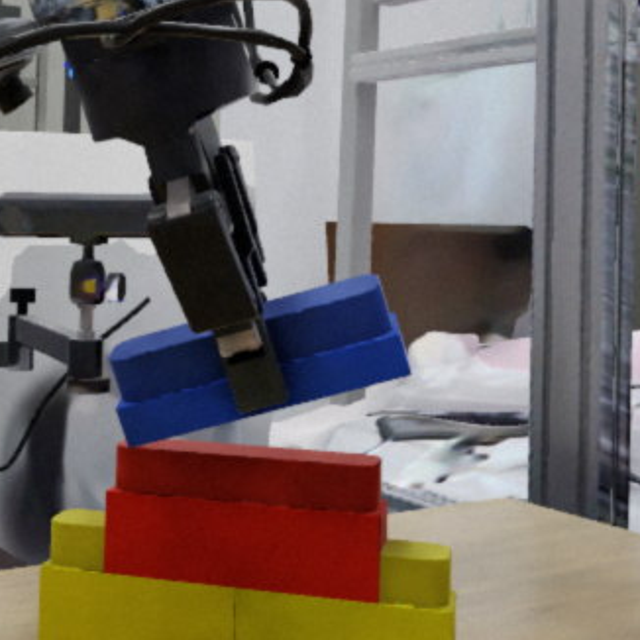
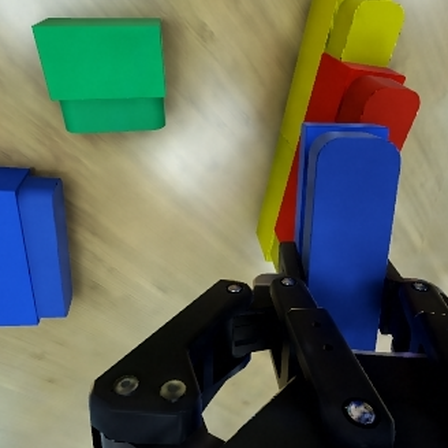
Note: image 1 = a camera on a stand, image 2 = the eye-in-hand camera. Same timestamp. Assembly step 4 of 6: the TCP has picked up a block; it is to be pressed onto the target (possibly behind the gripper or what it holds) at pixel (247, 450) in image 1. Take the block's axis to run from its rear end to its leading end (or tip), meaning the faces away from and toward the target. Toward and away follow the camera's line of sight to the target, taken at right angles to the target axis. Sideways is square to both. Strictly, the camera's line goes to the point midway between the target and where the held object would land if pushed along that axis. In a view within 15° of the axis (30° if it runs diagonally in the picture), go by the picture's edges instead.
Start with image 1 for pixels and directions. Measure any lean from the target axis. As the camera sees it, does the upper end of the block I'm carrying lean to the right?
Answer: No

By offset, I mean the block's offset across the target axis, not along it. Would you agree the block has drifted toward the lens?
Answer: Yes

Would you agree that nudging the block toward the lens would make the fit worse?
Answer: Yes

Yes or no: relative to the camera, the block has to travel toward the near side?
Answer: No

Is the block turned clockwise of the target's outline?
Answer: No.

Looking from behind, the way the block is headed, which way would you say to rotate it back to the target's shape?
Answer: Clockwise.

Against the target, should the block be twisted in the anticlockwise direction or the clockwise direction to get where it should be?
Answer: clockwise

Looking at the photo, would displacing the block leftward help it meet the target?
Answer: Yes

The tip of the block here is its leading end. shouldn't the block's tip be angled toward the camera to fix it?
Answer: yes
